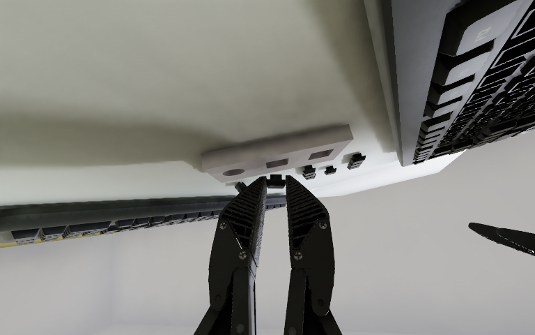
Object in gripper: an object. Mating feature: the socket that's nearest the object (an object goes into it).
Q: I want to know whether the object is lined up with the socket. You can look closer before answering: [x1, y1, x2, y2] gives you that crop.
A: [230, 130, 330, 230]
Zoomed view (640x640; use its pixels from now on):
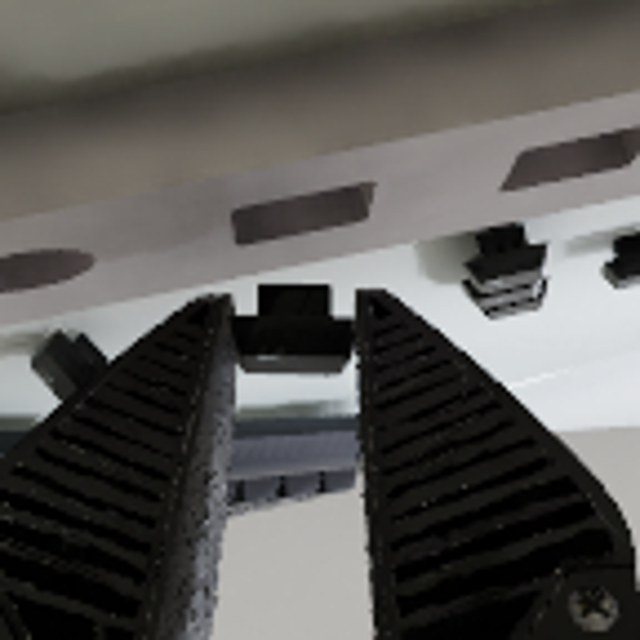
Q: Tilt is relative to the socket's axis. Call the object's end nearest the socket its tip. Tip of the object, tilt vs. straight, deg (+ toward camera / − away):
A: -3°
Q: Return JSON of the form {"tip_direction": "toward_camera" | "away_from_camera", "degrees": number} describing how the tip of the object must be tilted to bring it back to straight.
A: {"tip_direction": "toward_camera", "degrees": 3}
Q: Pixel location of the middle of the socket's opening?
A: [302, 215]
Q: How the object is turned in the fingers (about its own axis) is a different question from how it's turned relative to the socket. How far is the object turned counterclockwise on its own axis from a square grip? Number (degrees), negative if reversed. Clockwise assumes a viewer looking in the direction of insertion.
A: -6
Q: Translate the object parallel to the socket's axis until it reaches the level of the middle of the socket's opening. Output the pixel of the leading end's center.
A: [279, 224]
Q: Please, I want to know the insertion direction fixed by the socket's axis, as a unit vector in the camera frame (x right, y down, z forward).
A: [-0.20, -0.95, 0.26]
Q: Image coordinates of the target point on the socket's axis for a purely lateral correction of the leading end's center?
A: [318, 285]
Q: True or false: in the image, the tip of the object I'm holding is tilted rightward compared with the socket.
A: True
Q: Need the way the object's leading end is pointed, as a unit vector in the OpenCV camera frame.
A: [0.02, -0.95, 0.30]
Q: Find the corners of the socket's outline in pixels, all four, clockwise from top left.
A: [229, 209], [377, 179], [367, 220], [235, 247]
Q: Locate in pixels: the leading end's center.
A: [294, 293]
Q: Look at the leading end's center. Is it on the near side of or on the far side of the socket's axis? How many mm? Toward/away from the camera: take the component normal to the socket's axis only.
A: Can't tell exactly from this view: probably between 5.0 mm to the near side and 5.0 mm to the far side. A closer look or another angle would help.
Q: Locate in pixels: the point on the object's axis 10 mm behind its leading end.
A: [293, 364]
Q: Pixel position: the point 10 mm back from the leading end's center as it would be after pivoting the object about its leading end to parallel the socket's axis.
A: [309, 363]
